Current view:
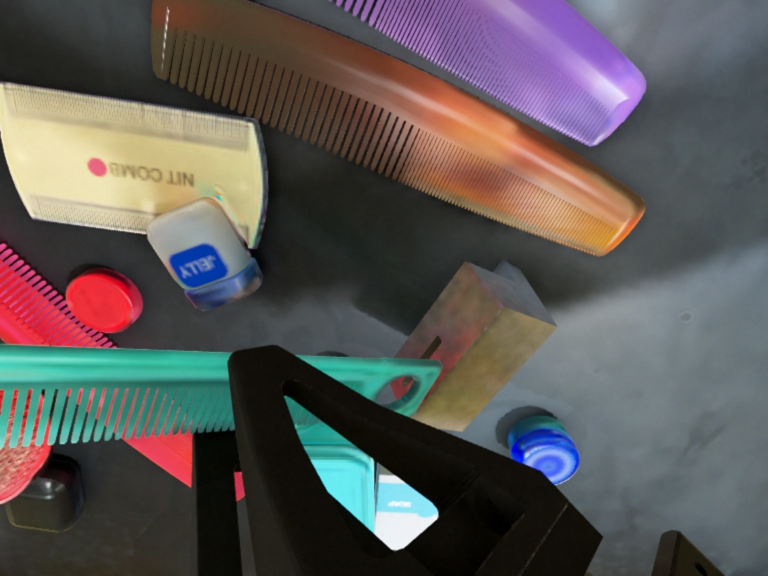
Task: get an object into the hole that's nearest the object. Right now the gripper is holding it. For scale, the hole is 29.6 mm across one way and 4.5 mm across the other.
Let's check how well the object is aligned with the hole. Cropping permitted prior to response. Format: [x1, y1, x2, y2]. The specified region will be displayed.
[60, 80, 520, 540]
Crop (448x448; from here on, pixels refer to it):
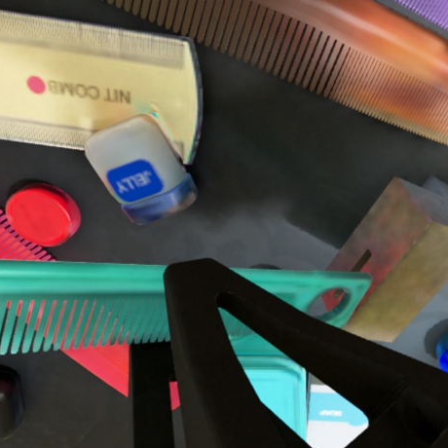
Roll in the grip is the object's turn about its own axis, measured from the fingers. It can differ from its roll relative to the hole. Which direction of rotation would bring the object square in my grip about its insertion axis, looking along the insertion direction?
Clockwise
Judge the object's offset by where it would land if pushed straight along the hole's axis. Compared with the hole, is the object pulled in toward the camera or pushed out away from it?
Pulled in
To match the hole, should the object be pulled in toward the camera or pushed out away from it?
Pushed out
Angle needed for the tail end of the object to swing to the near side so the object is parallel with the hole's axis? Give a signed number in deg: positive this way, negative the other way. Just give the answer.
-6
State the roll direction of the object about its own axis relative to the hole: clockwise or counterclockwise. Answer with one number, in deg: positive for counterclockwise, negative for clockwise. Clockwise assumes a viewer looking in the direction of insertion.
5
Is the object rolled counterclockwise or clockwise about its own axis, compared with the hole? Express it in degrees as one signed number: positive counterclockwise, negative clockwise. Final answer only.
5
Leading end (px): [356, 301]
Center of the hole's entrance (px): [351, 275]
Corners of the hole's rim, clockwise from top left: [368, 248], [372, 254], [335, 301], [332, 294]
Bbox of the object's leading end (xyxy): [339, 273, 374, 328]
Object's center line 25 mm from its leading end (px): [306, 303]
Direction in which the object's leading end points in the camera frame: [0.77, 0.13, 0.63]
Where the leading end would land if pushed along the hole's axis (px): [374, 305]
